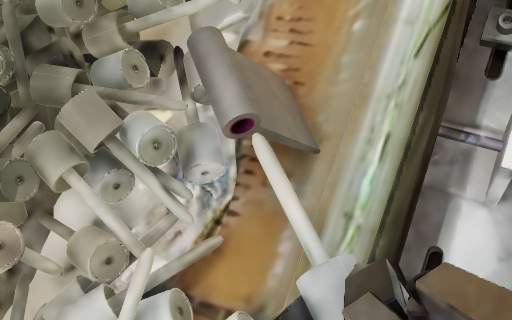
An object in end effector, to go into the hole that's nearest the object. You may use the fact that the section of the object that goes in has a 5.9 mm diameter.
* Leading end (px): [255, 133]
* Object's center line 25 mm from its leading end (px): [285, 193]
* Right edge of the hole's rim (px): [252, 121]
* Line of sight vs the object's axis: 62°
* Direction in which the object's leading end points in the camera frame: [-0.40, -0.81, 0.43]
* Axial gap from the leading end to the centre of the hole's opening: 4.0 mm
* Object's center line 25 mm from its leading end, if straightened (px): [281, 193]
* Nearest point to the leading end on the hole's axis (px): [245, 135]
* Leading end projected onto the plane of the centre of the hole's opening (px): [251, 124]
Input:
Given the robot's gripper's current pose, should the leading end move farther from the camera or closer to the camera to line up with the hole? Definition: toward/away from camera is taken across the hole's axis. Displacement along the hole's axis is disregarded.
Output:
Closer
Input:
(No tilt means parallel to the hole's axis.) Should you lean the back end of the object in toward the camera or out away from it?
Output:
toward
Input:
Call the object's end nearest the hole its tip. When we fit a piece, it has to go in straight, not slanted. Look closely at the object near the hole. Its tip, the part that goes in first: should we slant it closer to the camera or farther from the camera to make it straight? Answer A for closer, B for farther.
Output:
B
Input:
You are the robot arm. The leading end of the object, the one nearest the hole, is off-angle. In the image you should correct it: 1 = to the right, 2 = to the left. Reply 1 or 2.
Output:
1
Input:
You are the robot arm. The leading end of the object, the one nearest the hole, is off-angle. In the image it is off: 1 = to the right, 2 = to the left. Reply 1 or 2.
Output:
2
